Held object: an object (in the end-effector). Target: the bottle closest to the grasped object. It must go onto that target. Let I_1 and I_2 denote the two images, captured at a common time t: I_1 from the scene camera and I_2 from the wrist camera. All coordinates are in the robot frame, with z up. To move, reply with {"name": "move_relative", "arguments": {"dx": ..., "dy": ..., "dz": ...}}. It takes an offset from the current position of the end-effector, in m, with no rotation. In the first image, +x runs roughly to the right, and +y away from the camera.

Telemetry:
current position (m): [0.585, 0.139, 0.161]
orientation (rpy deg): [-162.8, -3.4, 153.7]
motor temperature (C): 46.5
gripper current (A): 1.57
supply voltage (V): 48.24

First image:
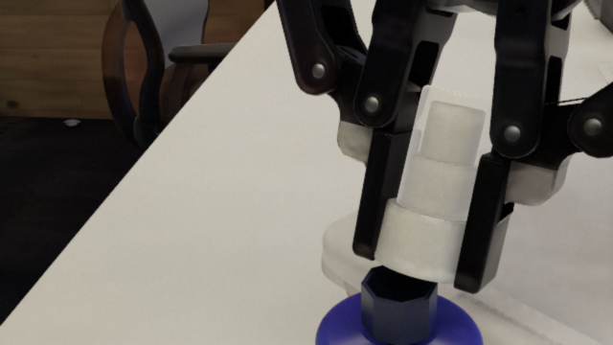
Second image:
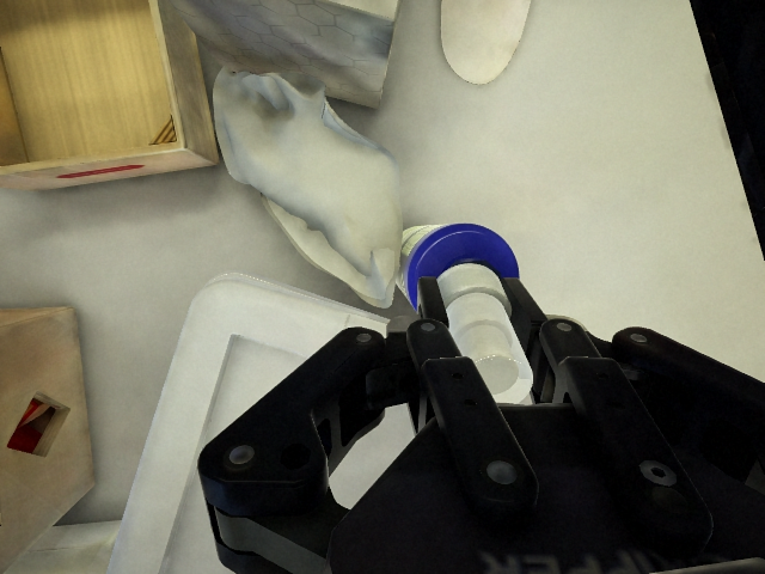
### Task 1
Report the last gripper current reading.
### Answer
1.57 A
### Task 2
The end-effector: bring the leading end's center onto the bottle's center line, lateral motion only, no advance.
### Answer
{"name": "move_relative", "arguments": {"dx": -0.006, "dy": 0.000, "dz": 0.000}}
